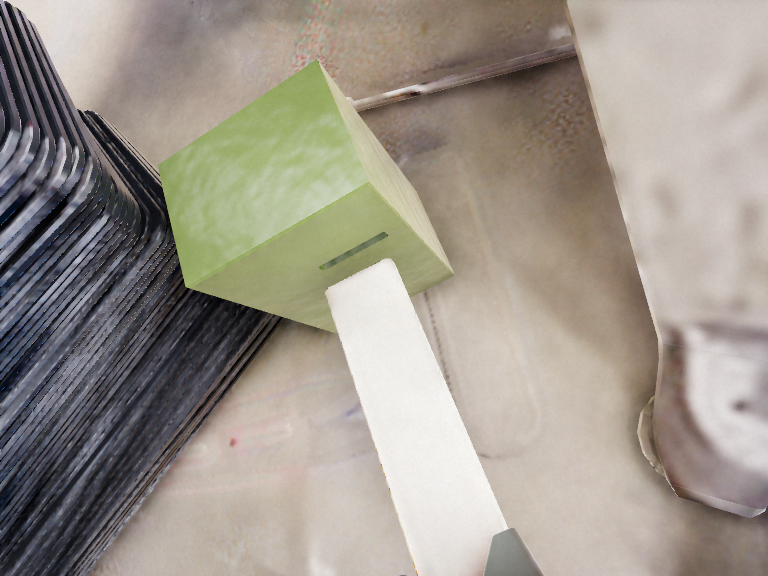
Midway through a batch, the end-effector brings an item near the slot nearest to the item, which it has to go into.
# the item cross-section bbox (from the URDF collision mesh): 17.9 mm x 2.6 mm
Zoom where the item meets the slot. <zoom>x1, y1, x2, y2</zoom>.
<zoom>140, 150, 540, 550</zoom>
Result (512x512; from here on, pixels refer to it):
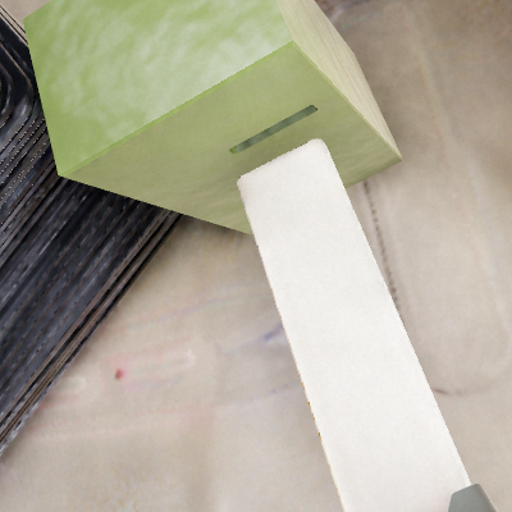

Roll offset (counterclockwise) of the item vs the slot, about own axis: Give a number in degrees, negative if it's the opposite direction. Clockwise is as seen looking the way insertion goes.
-4.5

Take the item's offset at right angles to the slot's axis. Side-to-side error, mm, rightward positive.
-0.8 mm

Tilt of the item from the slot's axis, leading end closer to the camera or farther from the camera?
Farther

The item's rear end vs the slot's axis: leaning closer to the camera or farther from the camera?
Closer
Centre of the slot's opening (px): [272, 130]
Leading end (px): [279, 159]
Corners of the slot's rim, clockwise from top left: [227, 150], [312, 104], [318, 109], [235, 154]
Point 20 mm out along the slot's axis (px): [309, 225]
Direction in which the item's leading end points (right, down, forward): [-0.33, -0.81, 0.49]
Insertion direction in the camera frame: [-0.35, -0.87, 0.35]
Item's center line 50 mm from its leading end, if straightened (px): [383, 434]
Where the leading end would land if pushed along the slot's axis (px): [268, 131]
